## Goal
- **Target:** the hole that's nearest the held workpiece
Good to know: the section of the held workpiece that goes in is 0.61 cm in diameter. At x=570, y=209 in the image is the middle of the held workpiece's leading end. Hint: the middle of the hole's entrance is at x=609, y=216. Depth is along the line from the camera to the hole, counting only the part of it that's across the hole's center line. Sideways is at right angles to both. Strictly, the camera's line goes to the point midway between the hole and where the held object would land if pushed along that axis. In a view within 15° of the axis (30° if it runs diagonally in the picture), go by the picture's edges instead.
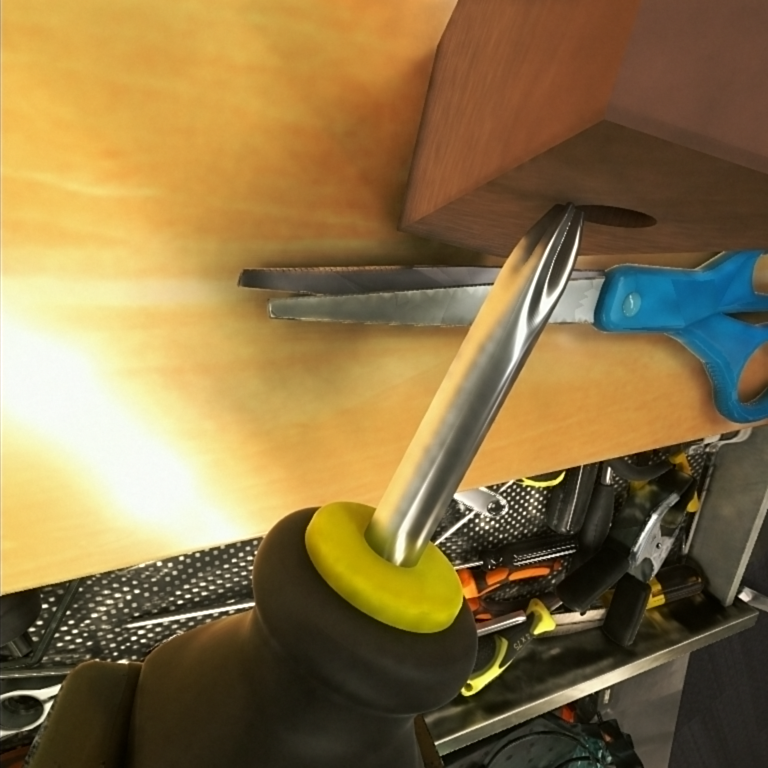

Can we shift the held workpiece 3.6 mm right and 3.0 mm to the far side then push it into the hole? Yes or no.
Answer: No. Tilt the held workpiece's tail end 10° right and 13° to the far side, pivoting on its leading end. Then make that move, and push it straight in.
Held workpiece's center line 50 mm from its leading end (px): x=331, y=652
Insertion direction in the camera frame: [0.22, -0.94, -0.26]
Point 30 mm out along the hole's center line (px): x=513, y=490

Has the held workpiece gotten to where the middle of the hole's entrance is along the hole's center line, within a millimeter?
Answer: Yes
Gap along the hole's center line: 0.5 mm
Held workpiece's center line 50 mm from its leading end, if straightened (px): x=431, y=633
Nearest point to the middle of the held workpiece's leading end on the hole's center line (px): x=607, y=222
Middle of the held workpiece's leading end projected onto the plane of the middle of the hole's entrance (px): x=572, y=203
